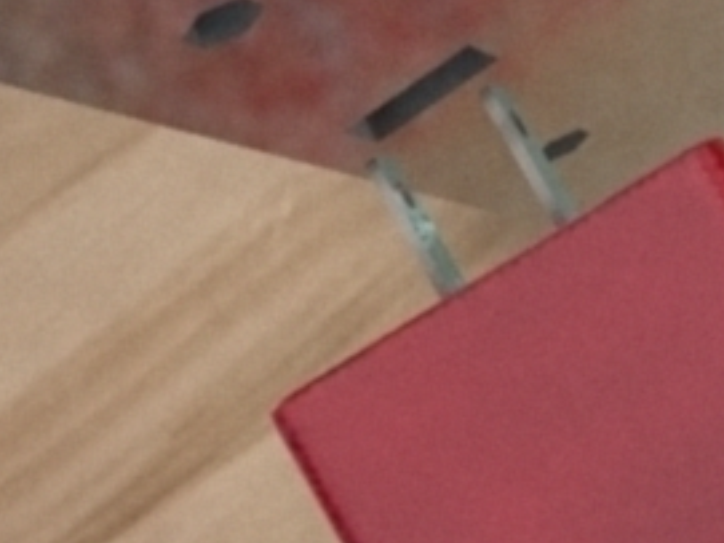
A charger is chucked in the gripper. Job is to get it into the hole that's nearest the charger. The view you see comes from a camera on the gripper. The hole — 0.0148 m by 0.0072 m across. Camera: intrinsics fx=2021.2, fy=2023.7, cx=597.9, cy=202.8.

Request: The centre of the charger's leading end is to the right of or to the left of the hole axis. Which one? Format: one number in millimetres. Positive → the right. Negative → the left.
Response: -0.2

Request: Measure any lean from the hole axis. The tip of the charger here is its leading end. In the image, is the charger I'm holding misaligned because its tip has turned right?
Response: No

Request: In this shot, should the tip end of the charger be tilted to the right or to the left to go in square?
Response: It should be tilted to the right.

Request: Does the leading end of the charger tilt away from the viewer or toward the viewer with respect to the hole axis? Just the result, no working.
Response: Toward

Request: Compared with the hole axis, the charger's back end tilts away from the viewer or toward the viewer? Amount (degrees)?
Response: 10 deg away

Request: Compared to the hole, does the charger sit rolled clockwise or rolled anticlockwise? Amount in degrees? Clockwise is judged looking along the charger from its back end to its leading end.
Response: 4 deg clockwise

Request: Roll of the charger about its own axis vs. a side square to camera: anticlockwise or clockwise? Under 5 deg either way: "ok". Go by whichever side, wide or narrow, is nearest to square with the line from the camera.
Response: Anticlockwise

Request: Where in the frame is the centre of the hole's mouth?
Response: (421, 95)

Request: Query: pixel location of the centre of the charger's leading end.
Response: (433, 123)

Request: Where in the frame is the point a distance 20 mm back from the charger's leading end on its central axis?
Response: (541, 309)

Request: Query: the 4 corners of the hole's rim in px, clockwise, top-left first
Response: (341, 132), (468, 44), (500, 58), (377, 143)

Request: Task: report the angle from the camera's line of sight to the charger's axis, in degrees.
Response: 79

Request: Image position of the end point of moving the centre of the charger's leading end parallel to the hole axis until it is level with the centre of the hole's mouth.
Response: (418, 95)

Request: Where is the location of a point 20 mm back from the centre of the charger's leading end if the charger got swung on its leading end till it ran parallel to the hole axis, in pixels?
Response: (531, 307)
